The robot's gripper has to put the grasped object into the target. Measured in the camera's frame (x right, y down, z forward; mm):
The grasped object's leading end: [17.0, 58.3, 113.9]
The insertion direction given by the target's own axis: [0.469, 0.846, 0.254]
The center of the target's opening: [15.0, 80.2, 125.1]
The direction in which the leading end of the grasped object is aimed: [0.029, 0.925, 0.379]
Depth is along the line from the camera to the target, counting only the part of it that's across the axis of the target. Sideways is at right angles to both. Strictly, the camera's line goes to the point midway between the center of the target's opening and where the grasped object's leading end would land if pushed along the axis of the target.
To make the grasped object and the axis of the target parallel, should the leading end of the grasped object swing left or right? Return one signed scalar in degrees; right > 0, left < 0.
23
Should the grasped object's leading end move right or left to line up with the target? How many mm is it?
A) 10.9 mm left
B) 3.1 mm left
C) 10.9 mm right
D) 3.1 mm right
A
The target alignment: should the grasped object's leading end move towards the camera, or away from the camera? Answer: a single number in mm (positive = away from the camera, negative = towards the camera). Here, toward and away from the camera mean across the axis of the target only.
8.5
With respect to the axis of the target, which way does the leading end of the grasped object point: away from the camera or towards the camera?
away
